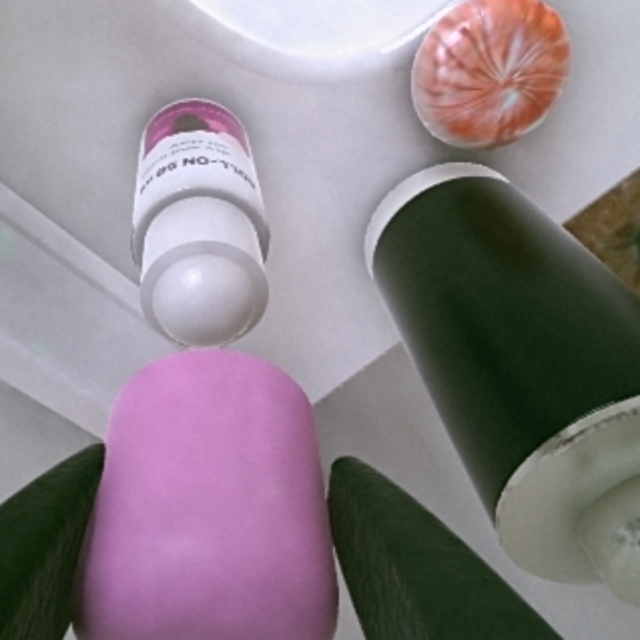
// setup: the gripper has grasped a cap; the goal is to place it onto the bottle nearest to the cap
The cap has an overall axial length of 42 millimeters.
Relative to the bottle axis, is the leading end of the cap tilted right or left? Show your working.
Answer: Leading end at (212, 429)
30 mm back along its center line: (206, 585)
If it were straight, that would be at (222, 586)
The difference has a component of 16.7 px left
At about 7.2 px/mm, that's 16.7 / 7.2 = 2.3 mm
Its back end leans asin(2.3 / 30) = 4° that way, so its leading end points right
Answer: Right
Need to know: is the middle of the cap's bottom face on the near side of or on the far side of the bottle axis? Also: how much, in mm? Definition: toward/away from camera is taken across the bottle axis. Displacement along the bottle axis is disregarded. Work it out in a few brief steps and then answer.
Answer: Leading end at (212, 429), bottle at (206, 325)
Gap along the axis ≈ 30.9 mm
Pushed straight on, it lands at (205, 327)
Its miss has a component of 1.5 px to the far side
Scale that way ≈ 3.66 px/mm
Offset = 1.5 / 3.66 = 0.4 mm
Answer: Far side, 0.4 mm
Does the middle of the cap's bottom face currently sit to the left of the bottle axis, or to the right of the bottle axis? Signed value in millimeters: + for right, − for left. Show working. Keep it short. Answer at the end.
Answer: Leading end at (212, 429), bottle at (206, 325)
Gap along the axis ≈ 30.9 mm
Pushed straight on, it lands at (205, 327)
Its miss has a component of 1.1 px left
Scale that way ≈ 4.54 px/mm
Offset = 1.1 / 4.54 = 0.2 mm
Answer: -0.2
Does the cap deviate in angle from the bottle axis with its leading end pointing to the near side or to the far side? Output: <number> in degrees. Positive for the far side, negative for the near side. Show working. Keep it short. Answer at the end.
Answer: If it were straight, the cap would be seen about 46° from end-on
It's seen about 45° from end-on
Its back end leans 46 - 45 = 1° to the near side, so its leading end points to the far side
Answer: 1
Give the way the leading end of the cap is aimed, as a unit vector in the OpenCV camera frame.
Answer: [0.00, -0.53, 0.85]
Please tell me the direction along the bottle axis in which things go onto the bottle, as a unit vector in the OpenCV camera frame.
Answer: [-0.07, -0.54, 0.84]
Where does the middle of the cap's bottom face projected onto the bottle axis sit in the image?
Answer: (213, 427)
